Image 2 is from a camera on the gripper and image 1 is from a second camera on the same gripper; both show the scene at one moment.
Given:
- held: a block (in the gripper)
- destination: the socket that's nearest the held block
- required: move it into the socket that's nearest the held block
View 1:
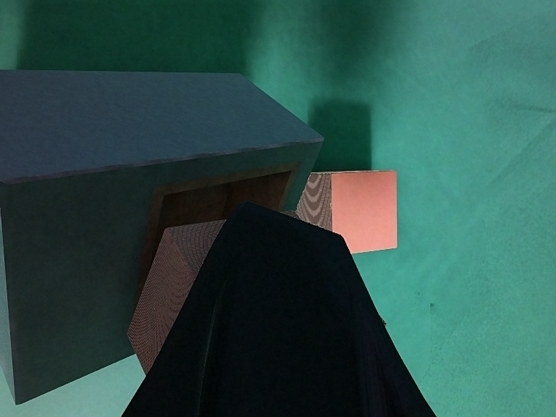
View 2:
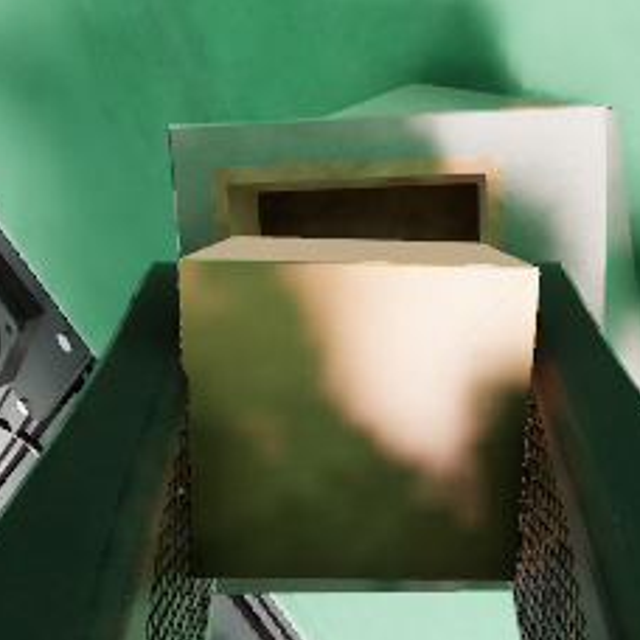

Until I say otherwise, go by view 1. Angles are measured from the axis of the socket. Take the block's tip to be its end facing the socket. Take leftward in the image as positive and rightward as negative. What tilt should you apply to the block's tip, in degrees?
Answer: 6°
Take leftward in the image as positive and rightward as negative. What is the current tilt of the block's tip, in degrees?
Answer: -6°
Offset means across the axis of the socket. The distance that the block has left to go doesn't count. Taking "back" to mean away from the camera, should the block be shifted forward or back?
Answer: back
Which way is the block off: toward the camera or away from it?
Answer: Toward the camera, 4.0 mm.
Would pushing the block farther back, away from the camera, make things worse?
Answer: No
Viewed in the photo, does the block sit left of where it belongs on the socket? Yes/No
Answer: Yes
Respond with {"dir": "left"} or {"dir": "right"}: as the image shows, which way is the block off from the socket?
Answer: {"dir": "left"}
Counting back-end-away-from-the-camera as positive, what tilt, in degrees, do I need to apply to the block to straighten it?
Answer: -2 degrees
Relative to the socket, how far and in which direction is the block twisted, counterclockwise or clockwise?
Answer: It's twisted 4° clockwise.
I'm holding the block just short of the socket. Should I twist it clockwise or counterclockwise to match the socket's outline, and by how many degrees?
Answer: Counterclockwise, 4 degrees.
